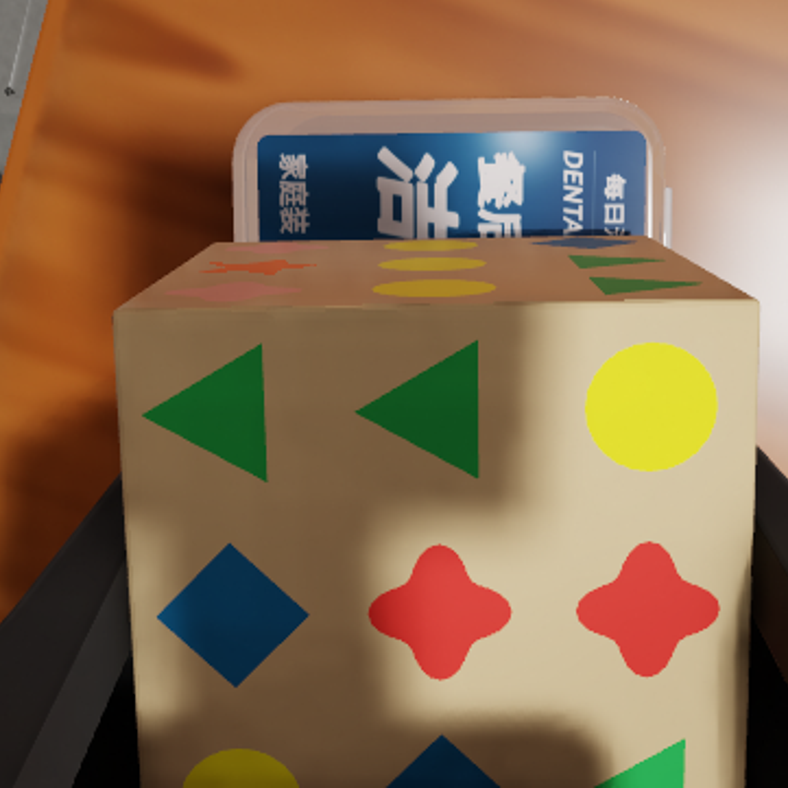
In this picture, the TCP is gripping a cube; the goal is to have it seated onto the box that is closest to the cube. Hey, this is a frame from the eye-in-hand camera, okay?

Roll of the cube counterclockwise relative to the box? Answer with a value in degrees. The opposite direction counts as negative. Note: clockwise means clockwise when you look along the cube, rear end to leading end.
0
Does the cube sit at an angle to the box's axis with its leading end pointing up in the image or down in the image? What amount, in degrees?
4 deg up
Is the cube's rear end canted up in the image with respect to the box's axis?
no
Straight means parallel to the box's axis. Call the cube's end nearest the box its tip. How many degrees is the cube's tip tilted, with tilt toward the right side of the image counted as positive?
-6°
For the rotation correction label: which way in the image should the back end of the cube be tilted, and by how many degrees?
Left, 6°
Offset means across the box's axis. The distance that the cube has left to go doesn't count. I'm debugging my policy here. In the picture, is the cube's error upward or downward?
Downward
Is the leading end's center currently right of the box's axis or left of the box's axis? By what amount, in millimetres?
0.4 mm left
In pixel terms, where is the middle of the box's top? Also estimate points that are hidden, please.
(443, 430)
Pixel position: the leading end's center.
(433, 450)
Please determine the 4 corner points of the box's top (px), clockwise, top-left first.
(228, 102), (665, 95), (656, 753), (241, 735)
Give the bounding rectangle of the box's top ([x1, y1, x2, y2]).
[228, 95, 665, 753]
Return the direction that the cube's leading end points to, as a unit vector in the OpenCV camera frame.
[0.01, -0.19, 0.98]
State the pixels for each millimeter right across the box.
7.3
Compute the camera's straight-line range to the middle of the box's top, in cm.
17.8 cm
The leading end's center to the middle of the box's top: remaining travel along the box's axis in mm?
Can't tell exactly when looking along the axis: roughly 5 to 24 mm. A look from the side would settle it.
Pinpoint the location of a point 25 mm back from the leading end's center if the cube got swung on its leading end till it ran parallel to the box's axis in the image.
(410, 491)
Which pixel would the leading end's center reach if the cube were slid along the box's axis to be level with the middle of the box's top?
(440, 437)
